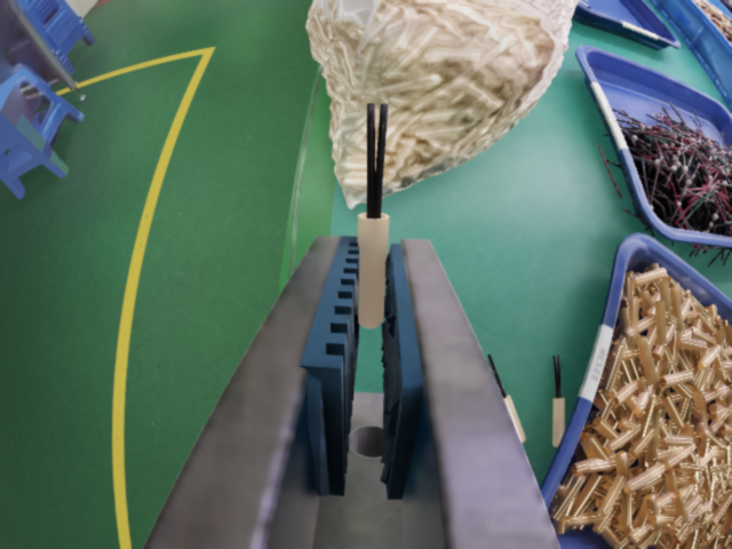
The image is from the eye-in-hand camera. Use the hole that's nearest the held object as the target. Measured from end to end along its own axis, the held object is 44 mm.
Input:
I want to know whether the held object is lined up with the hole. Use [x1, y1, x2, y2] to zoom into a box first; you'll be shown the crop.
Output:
[190, 169, 570, 549]
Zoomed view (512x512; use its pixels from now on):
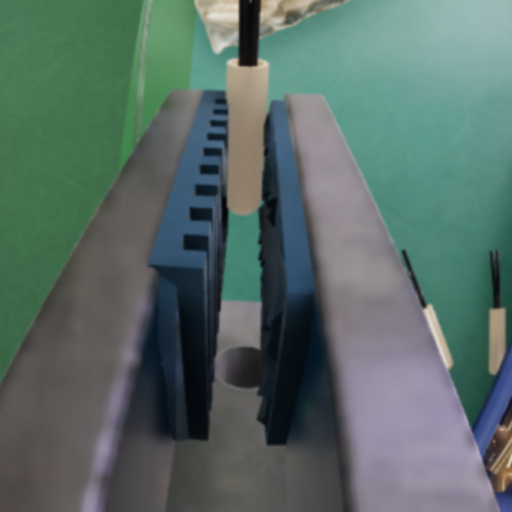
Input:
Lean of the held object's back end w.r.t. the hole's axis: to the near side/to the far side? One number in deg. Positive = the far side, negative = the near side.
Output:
-6
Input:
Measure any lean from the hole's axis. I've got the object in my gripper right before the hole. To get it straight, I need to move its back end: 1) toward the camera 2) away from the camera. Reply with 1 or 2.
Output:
2
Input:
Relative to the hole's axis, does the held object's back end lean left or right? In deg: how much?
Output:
Left, 1°
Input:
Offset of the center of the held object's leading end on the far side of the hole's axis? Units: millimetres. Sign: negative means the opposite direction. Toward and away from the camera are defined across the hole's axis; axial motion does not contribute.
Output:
+2.2
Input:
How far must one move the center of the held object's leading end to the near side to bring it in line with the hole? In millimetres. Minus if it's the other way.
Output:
+2.2
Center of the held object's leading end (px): [242, 208]
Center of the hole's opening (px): [245, 366]
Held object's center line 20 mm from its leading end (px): [247, 84]
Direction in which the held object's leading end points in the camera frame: [-0.03, 0.92, 0.39]
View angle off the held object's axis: 59°
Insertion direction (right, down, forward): [-0.05, 0.96, 0.29]
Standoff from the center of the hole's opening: 31.2 mm
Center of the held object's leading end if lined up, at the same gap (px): [257, 215]
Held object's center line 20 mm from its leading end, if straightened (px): [249, 81]
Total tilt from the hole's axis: 6°
